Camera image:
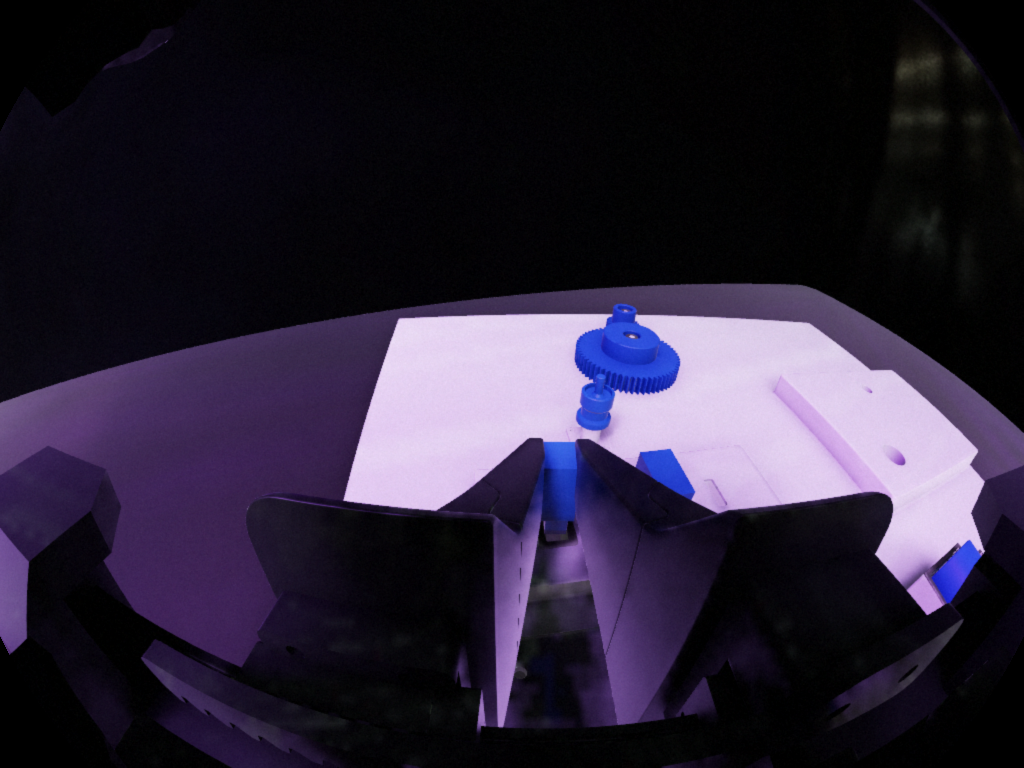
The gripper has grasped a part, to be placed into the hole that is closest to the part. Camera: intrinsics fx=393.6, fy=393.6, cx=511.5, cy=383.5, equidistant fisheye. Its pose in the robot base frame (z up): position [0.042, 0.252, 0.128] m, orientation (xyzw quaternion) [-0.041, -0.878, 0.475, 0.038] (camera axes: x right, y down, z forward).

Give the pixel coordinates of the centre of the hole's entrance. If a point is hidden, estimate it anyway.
(552, 516)

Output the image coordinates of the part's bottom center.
(553, 509)

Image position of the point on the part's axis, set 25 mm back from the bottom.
(560, 457)

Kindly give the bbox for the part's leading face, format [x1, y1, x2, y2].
[542, 486, 565, 534]

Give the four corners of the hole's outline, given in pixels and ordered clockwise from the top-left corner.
(536, 495), (558, 494), (569, 539), (546, 542)

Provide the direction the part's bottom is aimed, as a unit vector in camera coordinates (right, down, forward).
[0.01, 0.79, 0.61]

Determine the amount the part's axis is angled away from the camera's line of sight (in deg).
34°

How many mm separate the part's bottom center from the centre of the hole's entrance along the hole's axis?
6.3 mm

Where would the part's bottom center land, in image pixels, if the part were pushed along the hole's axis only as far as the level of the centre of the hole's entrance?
(551, 521)

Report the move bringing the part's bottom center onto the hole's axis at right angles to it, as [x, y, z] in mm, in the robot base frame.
[-0.6, -1.9, 0.0]

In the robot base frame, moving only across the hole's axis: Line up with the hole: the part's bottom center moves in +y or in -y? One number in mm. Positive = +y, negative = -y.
-1.9

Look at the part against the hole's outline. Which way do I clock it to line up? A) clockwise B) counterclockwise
B

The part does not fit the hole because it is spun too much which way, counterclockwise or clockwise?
clockwise

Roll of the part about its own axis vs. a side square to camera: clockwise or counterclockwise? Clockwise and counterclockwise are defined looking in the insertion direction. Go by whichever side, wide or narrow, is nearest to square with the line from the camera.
Counterclockwise

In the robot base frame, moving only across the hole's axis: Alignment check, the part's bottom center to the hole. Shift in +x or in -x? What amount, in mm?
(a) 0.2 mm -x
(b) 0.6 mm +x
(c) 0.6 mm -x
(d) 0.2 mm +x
c

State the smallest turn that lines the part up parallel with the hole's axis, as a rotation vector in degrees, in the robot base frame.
[5, -2, 0]

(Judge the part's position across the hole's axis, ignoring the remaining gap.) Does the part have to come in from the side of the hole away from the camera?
No

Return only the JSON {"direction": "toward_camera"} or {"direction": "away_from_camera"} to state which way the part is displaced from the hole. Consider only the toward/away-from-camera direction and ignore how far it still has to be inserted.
{"direction": "toward_camera"}

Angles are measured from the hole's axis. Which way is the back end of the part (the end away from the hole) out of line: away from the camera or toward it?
Toward it

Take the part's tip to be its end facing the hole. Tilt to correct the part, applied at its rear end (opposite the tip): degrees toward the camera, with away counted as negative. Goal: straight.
-5°

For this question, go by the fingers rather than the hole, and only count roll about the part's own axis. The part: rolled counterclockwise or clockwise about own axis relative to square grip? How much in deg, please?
Counterclockwise, 1°
